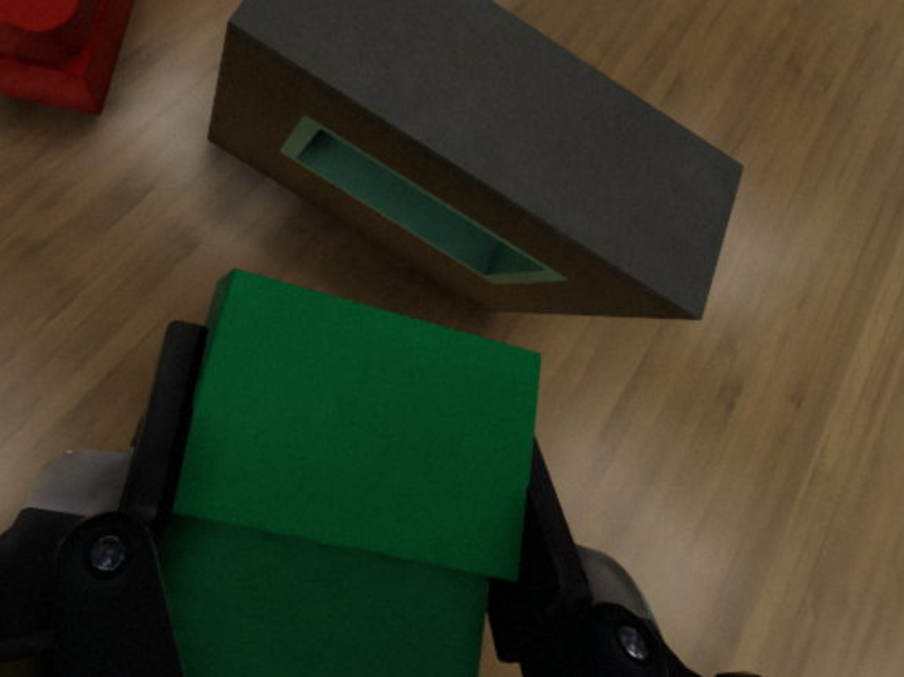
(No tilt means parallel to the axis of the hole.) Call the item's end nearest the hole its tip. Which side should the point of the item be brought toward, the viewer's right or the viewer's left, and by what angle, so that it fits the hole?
The viewer's right, 15°
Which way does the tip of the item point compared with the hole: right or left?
Left
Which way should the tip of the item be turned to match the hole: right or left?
Right
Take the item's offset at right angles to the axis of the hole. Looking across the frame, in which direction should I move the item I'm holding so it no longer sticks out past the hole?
To the left.
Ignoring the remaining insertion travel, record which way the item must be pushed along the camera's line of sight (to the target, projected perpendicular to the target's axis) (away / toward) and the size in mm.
Away, 20 mm
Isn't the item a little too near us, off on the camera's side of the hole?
Yes
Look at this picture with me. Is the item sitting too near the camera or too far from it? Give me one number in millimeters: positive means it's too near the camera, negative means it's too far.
+20 mm
